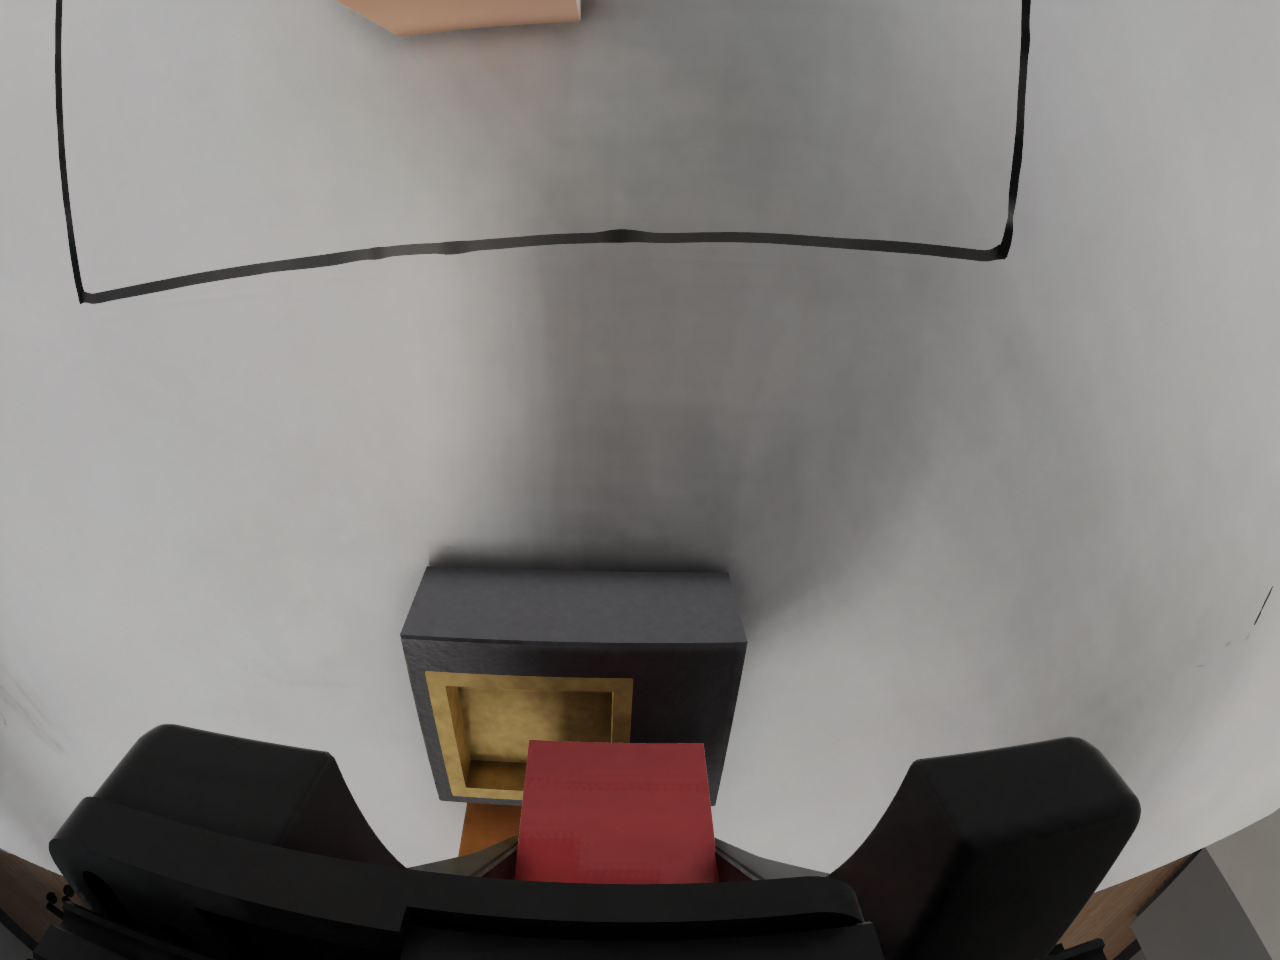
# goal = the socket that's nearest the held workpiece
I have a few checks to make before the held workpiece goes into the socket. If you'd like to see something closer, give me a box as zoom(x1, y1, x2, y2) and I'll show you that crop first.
zoom(310, 380, 890, 960)
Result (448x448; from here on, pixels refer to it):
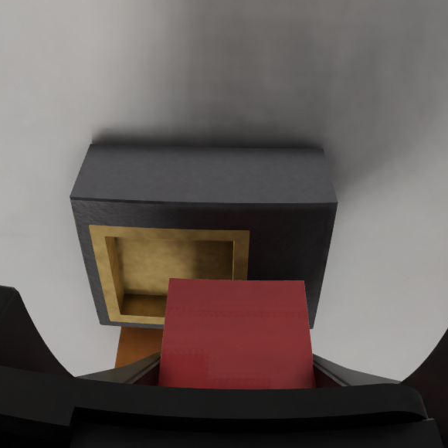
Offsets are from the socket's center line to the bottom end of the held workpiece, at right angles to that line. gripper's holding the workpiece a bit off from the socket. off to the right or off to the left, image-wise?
to the right
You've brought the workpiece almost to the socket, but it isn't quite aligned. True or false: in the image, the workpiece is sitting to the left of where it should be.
False
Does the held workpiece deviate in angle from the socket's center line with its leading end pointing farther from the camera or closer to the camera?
Closer
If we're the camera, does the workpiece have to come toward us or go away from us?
away from us
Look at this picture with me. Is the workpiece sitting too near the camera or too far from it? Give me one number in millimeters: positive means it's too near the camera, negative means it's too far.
+1.9 mm
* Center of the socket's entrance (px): [172, 281]
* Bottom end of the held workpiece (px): [235, 315]
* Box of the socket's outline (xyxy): [104, 236, 234, 318]
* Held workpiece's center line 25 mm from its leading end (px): [235, 383]
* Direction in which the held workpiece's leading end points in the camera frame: [-0.03, -0.50, 0.86]
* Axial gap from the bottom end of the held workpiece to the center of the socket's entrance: 15.2 mm
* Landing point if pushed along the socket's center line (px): [234, 281]
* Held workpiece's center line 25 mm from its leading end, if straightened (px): [237, 381]
